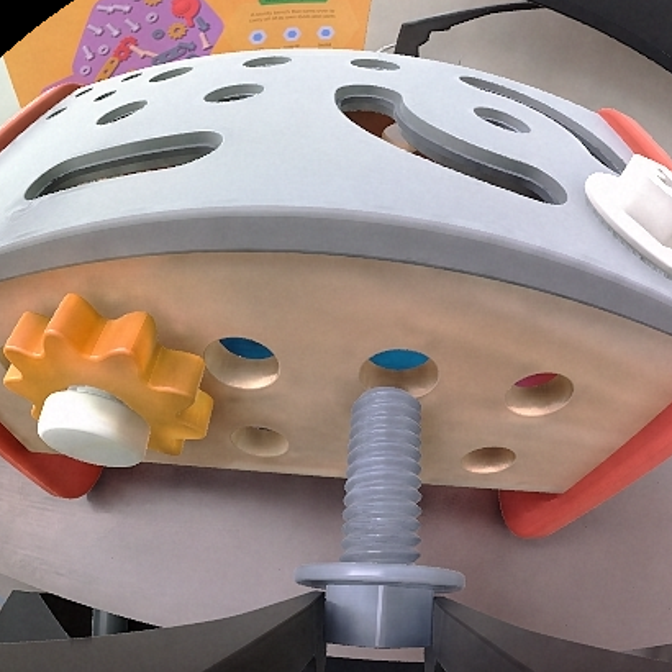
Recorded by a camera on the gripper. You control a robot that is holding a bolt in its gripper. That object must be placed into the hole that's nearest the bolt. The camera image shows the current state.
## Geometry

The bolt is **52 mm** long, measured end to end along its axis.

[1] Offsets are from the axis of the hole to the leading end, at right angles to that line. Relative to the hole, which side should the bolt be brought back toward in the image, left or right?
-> Right
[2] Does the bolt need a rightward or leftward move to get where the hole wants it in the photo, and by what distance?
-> Rightward, 2.3 mm
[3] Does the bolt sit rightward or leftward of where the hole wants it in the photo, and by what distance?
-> Leftward, 2.3 mm
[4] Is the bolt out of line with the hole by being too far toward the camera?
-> No
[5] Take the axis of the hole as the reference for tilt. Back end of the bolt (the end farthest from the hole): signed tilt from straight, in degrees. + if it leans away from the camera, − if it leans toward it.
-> 5°
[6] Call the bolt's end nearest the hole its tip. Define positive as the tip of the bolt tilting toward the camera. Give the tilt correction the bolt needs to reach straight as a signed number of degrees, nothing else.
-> -5
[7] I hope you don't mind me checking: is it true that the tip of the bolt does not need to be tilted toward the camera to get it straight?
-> Yes
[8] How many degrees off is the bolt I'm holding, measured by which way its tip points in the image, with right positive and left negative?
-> 2°
